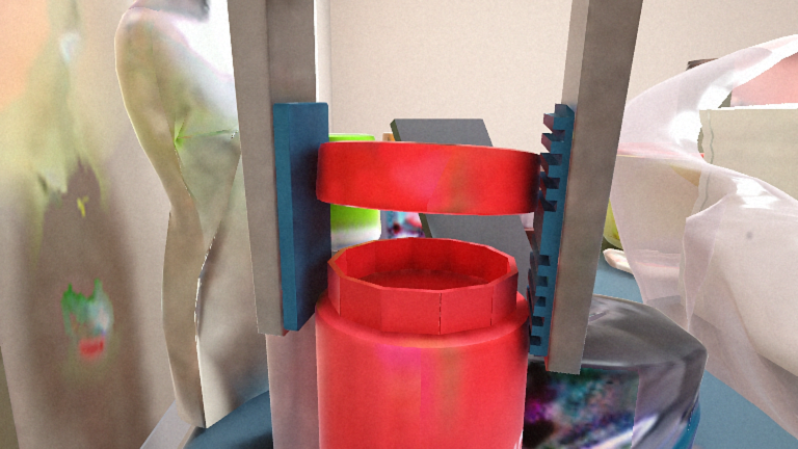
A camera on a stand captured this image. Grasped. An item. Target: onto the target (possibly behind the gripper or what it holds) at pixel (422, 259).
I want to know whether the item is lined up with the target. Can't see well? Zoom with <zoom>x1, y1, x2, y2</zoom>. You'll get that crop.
<zoom>240, 40, 610, 410</zoom>
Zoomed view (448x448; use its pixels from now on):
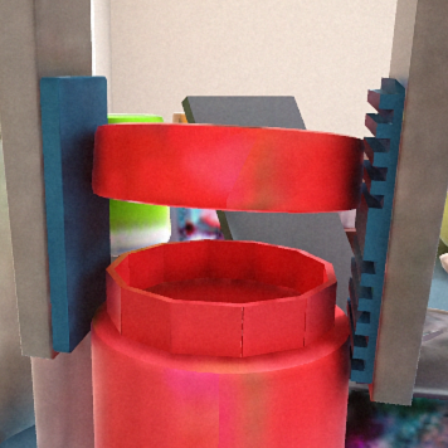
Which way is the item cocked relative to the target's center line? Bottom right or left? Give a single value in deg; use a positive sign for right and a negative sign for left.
-2
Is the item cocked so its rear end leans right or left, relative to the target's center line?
right
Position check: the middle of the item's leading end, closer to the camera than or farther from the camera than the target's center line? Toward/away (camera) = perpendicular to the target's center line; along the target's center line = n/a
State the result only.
farther
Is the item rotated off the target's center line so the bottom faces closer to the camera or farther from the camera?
closer
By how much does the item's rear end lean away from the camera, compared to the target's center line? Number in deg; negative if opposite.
6
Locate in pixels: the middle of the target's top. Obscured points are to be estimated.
(221, 266)
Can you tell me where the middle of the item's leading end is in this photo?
(224, 199)
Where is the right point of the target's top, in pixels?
(335, 269)
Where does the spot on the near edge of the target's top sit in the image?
(220, 306)
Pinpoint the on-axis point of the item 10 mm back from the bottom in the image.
(227, 144)
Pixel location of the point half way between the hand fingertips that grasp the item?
(214, 343)
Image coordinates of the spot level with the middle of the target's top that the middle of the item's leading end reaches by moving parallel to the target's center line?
(223, 264)
